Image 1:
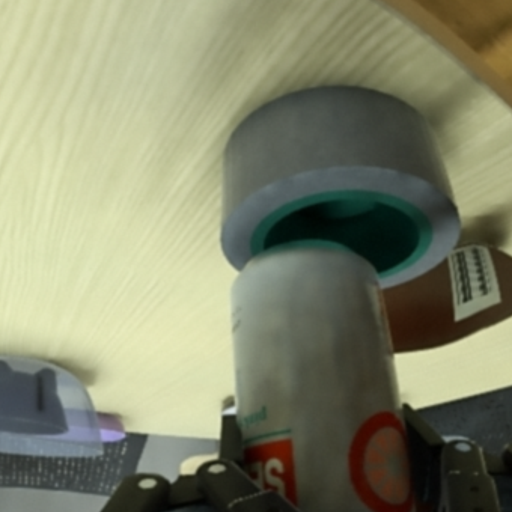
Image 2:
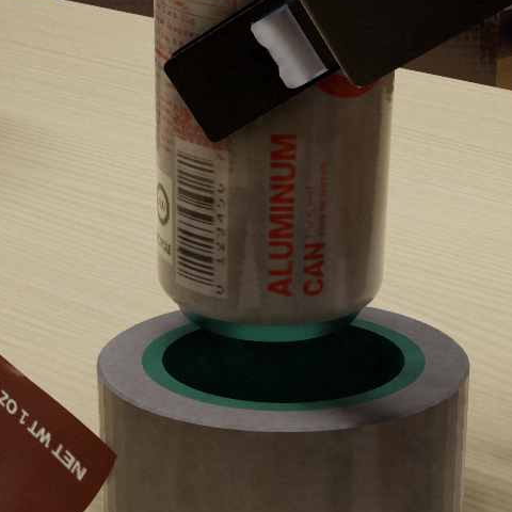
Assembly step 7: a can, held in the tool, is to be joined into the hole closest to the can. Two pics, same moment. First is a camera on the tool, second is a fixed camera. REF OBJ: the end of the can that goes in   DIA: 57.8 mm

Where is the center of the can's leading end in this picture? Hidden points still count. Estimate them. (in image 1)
[301, 271]
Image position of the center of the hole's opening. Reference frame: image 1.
[342, 245]
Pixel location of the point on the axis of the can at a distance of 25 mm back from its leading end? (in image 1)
[309, 330]
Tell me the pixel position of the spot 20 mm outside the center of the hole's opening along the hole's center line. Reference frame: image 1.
[347, 292]
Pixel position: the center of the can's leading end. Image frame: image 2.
[269, 306]
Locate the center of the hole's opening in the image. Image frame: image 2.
[283, 357]
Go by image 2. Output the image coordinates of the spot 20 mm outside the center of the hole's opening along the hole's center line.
[283, 281]
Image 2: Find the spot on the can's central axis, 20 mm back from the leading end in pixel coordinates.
[271, 232]
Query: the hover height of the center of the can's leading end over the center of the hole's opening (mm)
7.8
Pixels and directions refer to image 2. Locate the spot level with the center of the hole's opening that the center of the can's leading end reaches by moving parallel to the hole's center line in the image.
[269, 334]
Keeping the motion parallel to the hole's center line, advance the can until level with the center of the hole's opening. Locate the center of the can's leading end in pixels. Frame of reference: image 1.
[300, 254]
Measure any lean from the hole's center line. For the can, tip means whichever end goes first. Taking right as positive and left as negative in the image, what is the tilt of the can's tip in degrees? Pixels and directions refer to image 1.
-4°
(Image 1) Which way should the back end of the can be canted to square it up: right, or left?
It should be canted left.
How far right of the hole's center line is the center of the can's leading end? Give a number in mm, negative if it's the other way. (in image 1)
-16.6
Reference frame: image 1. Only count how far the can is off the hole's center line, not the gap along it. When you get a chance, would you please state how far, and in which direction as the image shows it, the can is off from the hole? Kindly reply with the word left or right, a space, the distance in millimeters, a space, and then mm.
left 16.6 mm
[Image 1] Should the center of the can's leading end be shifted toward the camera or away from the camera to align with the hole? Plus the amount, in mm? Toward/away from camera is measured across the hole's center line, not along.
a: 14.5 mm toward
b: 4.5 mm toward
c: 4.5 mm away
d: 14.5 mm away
b
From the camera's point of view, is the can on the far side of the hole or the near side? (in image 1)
The far side
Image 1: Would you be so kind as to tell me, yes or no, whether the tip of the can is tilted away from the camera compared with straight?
Yes
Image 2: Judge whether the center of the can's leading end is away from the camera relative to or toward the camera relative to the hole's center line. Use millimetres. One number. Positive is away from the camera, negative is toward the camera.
16.9
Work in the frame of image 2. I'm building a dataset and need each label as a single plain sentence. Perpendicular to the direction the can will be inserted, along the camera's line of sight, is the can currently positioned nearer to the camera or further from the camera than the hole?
It is positioned further from the camera.
